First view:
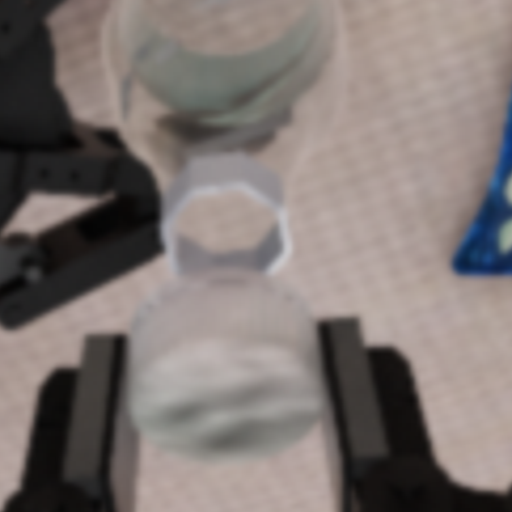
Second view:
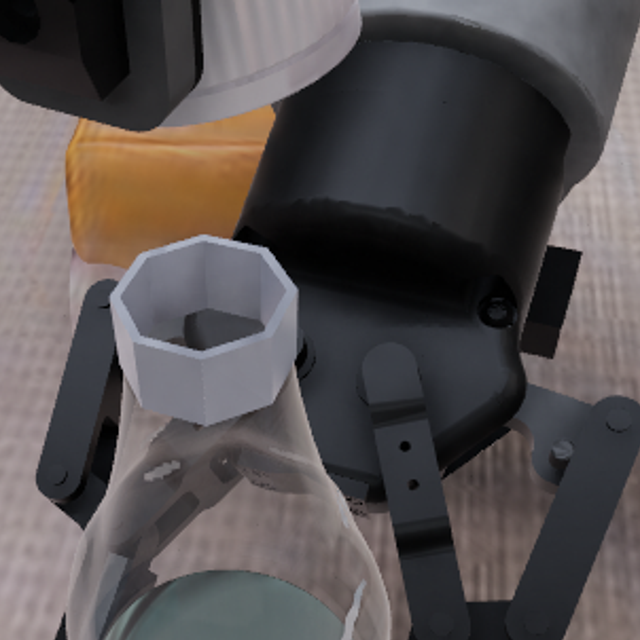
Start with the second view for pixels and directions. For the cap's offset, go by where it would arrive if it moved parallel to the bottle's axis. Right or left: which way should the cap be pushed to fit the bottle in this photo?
It should be pushed to the left.
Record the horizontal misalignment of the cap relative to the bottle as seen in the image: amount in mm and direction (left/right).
3.7 mm right
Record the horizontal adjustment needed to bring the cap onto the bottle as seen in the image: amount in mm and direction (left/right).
3.7 mm left
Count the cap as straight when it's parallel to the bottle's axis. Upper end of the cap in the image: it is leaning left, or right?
left
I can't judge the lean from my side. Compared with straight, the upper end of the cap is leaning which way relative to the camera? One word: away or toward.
away
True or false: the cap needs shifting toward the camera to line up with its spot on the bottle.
False
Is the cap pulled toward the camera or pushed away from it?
pulled
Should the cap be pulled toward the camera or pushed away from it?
pushed
